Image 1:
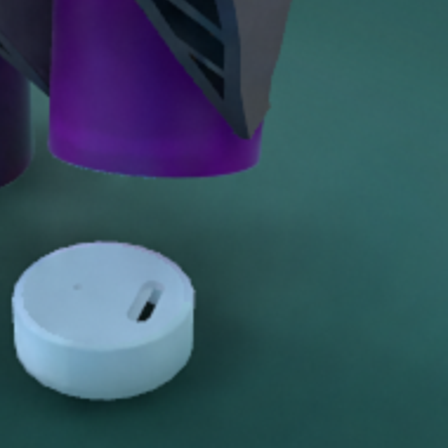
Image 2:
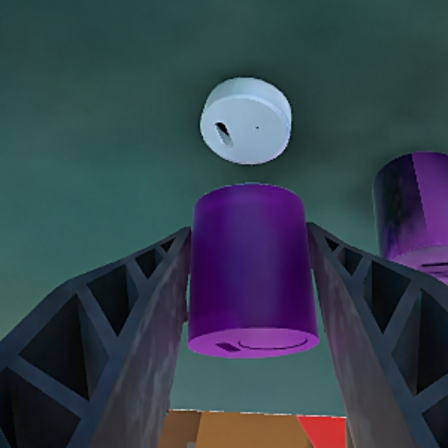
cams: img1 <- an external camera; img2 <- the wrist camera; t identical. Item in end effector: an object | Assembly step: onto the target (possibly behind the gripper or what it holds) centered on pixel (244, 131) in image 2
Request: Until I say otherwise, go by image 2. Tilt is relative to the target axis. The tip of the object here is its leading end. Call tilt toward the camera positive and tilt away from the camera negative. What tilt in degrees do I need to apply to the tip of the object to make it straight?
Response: -15°
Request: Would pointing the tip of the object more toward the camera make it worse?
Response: Yes
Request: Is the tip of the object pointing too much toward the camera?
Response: Yes
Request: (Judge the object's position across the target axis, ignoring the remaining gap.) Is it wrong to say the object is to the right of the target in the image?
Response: No
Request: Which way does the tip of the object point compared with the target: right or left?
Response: Left
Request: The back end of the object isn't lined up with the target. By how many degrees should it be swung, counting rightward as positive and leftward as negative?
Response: -11°
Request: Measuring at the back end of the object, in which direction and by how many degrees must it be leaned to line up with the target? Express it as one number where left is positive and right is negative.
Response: +11°
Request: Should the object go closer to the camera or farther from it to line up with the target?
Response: Closer
